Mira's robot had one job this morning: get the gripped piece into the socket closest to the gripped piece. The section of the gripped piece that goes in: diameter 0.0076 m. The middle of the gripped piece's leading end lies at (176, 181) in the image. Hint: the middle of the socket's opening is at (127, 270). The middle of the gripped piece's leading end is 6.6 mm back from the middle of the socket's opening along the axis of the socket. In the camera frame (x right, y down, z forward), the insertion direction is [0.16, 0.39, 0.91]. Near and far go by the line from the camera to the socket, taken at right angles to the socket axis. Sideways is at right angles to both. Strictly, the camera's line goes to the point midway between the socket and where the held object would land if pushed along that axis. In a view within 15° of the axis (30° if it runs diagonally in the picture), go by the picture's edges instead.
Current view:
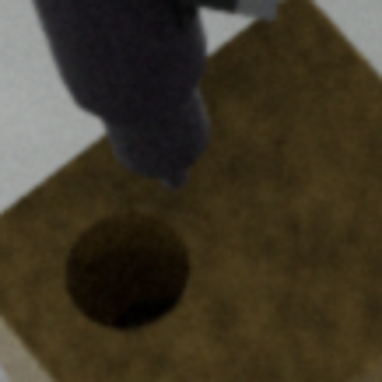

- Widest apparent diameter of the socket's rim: 128 px
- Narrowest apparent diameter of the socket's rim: 114 px
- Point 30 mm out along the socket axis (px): (56, 104)
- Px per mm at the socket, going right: 12.9
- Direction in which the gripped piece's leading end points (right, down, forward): [0.14, 0.42, 0.90]
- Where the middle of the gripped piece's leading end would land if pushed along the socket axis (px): (190, 217)
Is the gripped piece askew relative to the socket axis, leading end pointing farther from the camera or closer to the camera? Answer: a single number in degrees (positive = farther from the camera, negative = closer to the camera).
-1
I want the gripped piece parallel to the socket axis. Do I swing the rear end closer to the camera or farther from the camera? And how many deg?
1° closer
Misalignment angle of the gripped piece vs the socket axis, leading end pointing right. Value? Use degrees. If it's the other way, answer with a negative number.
-1
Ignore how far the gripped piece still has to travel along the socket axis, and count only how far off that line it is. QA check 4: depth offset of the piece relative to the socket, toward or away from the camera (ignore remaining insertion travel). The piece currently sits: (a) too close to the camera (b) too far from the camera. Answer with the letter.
b
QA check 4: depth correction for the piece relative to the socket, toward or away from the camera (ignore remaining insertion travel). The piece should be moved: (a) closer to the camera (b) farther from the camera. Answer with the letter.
a
